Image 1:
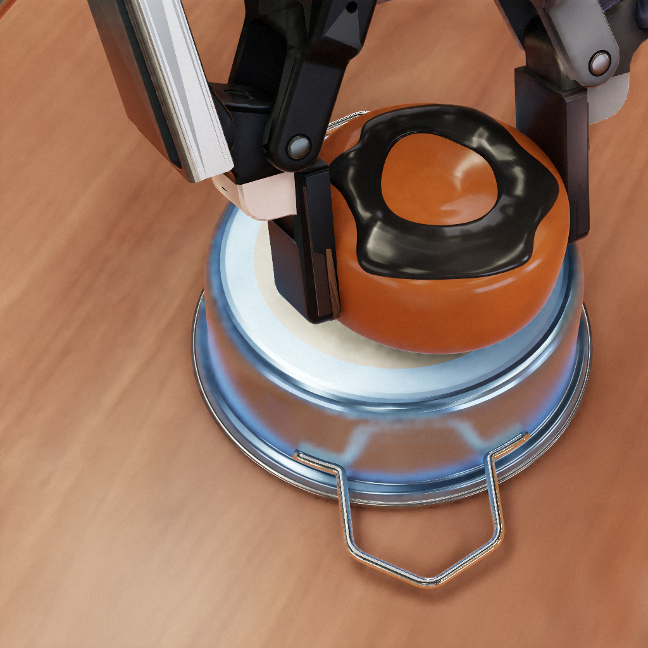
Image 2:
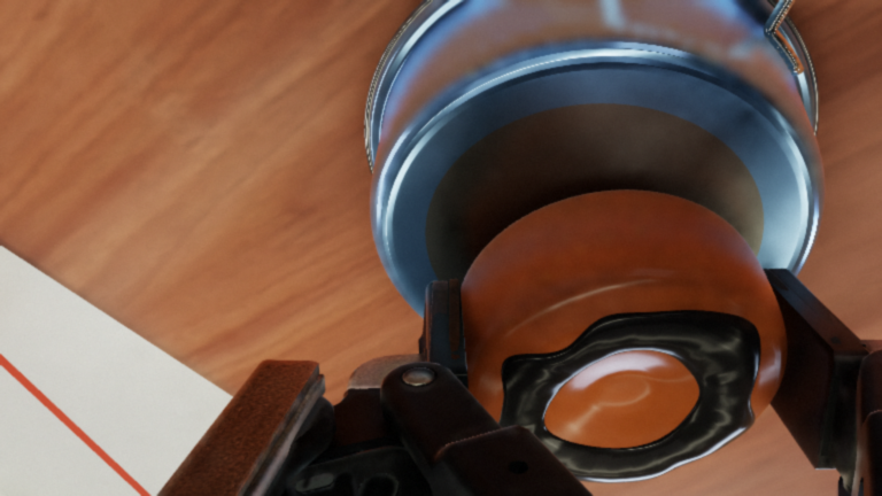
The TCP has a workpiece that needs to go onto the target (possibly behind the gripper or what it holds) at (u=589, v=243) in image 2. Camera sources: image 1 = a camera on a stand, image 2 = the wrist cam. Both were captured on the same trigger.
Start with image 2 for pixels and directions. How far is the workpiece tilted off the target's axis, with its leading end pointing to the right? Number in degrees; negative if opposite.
-6
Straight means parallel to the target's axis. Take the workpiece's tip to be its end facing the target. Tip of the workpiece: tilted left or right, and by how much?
Left by 6°
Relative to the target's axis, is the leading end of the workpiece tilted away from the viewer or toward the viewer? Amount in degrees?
0°
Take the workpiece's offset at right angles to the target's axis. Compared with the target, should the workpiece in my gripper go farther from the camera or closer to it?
It should go closer to the camera.
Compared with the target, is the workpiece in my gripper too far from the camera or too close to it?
It's too far from the camera.
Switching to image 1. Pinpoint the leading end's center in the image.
[425, 259]
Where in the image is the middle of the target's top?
[393, 254]
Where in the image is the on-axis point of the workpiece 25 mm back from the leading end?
[438, 181]
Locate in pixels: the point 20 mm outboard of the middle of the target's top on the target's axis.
[395, 197]
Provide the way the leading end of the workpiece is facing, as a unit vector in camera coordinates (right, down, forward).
[-0.07, 0.65, 0.76]
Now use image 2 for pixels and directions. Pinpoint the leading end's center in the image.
[603, 300]
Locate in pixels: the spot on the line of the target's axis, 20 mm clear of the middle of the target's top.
[594, 318]
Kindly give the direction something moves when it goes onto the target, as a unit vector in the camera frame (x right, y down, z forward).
[0.08, -0.68, 0.73]
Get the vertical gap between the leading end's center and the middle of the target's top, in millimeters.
6 mm
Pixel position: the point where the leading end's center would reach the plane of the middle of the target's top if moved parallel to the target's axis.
[601, 277]
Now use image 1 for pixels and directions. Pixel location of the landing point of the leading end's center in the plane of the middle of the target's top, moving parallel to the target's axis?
[424, 277]
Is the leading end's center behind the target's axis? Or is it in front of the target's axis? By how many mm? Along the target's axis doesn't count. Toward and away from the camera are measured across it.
in front, 7 mm
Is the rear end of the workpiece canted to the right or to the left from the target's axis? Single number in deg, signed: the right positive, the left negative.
+4
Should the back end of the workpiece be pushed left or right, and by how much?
Left, 4°
